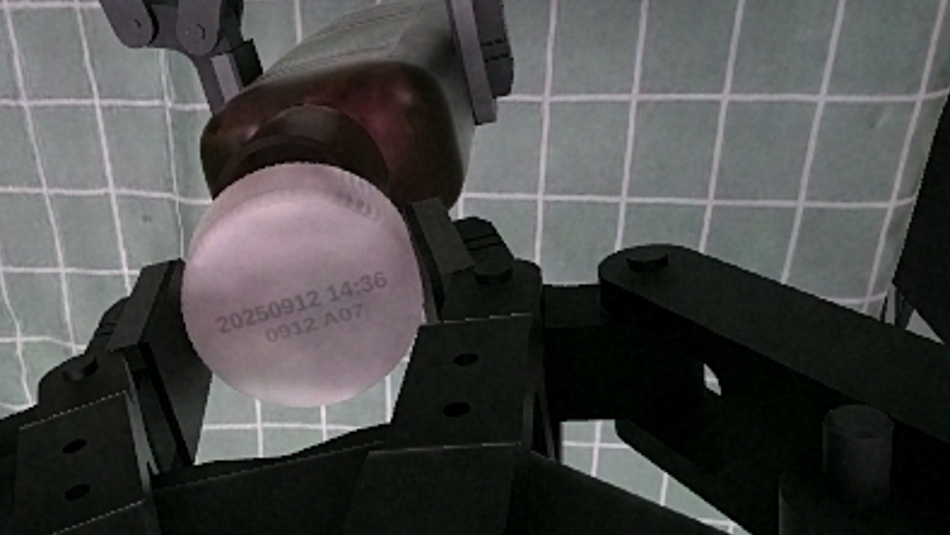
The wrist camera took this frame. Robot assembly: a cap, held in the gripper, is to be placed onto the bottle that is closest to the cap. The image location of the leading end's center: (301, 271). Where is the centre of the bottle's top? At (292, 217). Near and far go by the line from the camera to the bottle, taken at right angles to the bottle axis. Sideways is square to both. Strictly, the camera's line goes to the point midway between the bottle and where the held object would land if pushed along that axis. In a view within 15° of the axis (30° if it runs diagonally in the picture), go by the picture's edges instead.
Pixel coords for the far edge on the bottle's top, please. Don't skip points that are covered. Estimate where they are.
(255, 280)

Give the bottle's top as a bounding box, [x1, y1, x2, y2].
[212, 135, 374, 293]

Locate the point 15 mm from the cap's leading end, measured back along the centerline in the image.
(303, 309)

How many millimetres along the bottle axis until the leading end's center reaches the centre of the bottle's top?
22.4 mm

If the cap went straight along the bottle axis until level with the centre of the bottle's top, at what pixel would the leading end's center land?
(326, 227)

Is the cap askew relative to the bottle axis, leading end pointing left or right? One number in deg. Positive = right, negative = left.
-13

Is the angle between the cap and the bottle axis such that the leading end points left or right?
left

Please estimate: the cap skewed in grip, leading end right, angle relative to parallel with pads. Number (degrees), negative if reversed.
0
